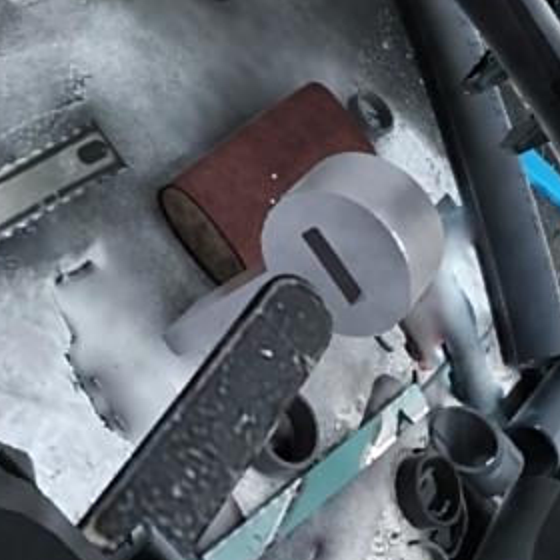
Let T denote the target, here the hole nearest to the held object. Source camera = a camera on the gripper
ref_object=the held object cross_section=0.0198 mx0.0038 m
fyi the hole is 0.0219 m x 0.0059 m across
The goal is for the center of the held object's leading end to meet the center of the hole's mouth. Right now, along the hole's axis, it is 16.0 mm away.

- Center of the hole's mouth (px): [334, 266]
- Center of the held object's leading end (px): [312, 291]
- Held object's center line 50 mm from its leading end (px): [209, 437]
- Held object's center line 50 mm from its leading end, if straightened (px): [191, 423]
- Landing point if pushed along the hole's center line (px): [343, 257]
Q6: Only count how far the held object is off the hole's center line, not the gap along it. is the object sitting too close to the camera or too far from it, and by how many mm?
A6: too close to the camera, 4.1 mm
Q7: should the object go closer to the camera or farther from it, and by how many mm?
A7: farther from the camera, 4.1 mm
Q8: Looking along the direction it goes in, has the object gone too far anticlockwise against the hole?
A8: Yes
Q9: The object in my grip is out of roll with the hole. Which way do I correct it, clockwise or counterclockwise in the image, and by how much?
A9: Clockwise, by 6°.
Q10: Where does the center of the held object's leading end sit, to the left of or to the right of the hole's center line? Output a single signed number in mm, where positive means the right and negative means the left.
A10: +0.2
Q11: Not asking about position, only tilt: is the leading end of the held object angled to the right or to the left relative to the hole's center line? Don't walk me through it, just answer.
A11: Left
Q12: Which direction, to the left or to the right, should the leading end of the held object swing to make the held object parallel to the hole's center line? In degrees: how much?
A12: Right, 5°
